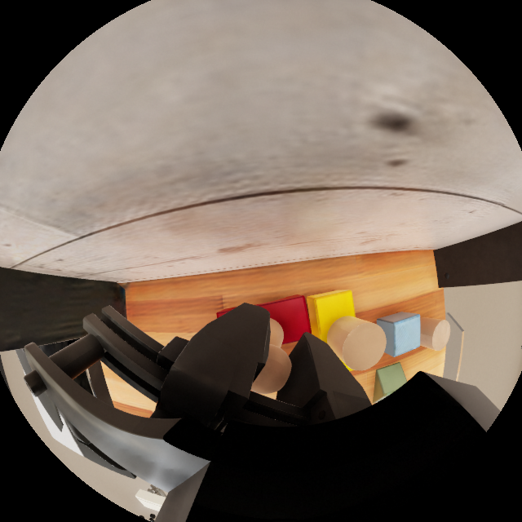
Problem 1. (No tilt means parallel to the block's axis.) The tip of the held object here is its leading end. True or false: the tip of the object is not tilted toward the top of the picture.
False
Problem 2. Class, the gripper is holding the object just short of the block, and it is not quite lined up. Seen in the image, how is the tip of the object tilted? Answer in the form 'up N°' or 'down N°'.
up 2°
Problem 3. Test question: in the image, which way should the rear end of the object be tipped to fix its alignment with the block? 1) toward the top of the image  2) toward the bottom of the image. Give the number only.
1
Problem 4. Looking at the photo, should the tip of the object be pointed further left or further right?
It should be pointed further right.
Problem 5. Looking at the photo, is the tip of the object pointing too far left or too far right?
It's pointing too far left.
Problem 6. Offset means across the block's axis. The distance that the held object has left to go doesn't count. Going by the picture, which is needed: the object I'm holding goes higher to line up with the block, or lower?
higher
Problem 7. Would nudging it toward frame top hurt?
No
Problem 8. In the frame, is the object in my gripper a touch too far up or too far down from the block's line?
down
